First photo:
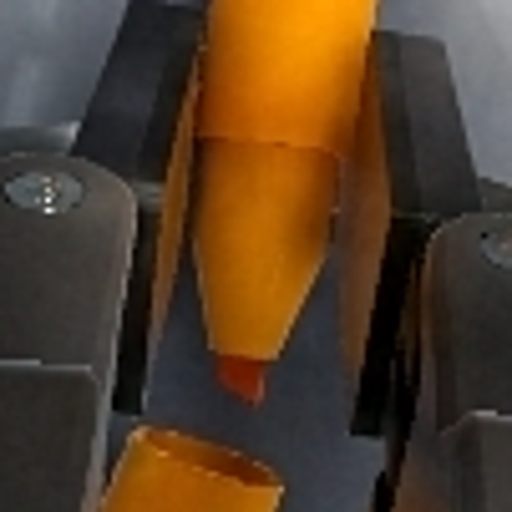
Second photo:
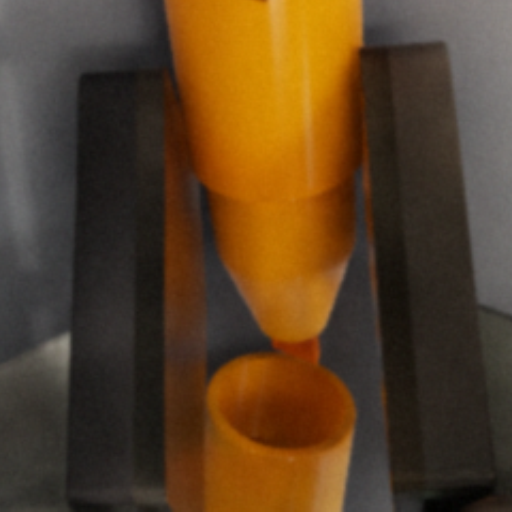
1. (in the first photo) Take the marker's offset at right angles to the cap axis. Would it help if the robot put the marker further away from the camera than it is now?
No

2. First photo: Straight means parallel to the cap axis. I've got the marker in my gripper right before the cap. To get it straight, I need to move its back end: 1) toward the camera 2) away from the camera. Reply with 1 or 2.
2

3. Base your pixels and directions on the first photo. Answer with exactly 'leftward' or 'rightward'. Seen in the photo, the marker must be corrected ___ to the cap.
leftward

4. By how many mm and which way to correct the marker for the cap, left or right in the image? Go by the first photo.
1 mm left

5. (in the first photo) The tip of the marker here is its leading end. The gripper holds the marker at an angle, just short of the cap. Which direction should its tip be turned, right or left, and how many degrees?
Left, 12 degrees

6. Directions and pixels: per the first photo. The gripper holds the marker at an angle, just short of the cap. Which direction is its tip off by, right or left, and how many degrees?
Right, 12 degrees
